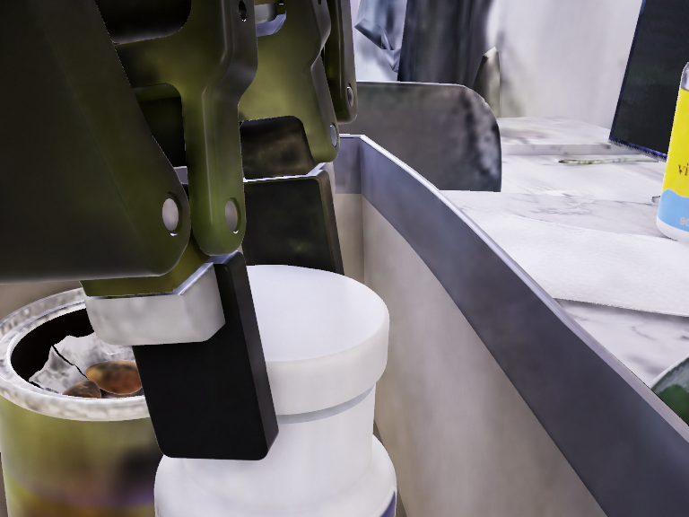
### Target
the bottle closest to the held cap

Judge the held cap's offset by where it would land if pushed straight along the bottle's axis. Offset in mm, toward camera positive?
-1.5 mm
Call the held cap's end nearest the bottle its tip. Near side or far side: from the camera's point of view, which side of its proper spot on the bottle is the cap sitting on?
Far side
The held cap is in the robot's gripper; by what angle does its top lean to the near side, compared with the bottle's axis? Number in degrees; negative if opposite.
+1
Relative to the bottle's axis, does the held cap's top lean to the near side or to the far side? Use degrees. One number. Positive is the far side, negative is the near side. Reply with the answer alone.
-1
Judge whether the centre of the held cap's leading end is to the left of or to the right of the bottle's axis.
left
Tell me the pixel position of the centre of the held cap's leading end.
(274, 352)
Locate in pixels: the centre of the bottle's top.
(278, 368)
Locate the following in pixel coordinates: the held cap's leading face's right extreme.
(386, 352)
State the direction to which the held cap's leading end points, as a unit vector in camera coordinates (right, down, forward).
[-0.04, 0.93, 0.37]
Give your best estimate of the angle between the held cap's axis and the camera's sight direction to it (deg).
61°
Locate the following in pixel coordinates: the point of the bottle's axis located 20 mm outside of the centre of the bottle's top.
(279, 279)
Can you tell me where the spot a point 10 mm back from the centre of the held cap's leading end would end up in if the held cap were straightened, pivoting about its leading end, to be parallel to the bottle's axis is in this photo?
(275, 309)
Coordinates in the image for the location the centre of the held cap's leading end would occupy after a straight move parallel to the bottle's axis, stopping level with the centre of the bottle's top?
(274, 365)
